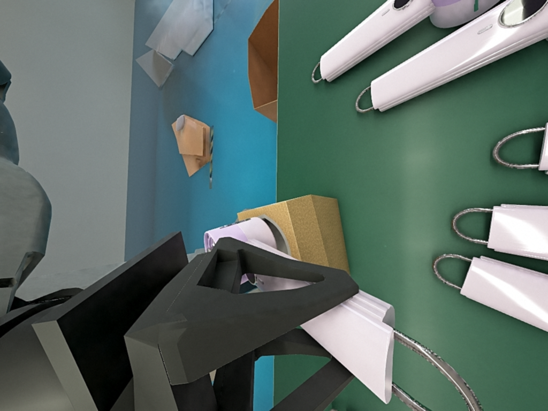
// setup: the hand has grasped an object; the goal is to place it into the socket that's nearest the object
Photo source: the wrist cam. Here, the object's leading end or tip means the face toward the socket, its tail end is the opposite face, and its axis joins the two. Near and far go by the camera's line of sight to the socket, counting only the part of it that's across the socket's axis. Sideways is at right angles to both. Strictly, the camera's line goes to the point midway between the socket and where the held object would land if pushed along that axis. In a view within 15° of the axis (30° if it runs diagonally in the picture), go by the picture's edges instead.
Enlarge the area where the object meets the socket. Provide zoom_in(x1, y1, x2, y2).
zoom_in(200, 170, 340, 310)
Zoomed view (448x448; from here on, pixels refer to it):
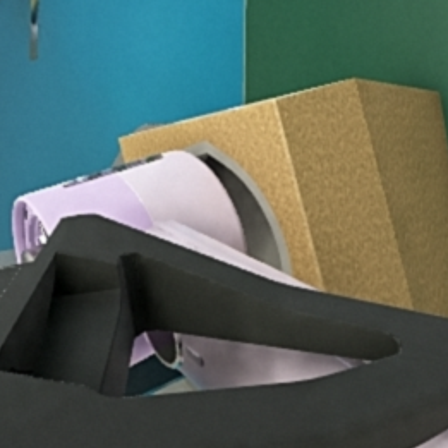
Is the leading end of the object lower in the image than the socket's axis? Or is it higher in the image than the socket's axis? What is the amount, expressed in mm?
8 mm higher
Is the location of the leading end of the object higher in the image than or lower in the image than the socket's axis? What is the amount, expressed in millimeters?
8 mm higher
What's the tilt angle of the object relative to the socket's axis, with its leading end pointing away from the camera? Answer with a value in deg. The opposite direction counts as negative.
-2
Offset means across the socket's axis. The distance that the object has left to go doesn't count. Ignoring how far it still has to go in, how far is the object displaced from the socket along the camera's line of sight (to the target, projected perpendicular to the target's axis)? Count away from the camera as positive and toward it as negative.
+3 mm
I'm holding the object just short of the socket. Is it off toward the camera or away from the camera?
It's off away from the camera.
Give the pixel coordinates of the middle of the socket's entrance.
[218, 243]
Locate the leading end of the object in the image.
[198, 229]
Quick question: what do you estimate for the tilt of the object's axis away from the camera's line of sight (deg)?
62
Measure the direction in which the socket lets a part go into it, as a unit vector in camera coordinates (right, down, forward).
[0.76, -0.21, 0.62]
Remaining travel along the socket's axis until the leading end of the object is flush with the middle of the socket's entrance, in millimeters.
4 mm
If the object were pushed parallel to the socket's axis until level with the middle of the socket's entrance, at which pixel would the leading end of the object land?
[207, 225]
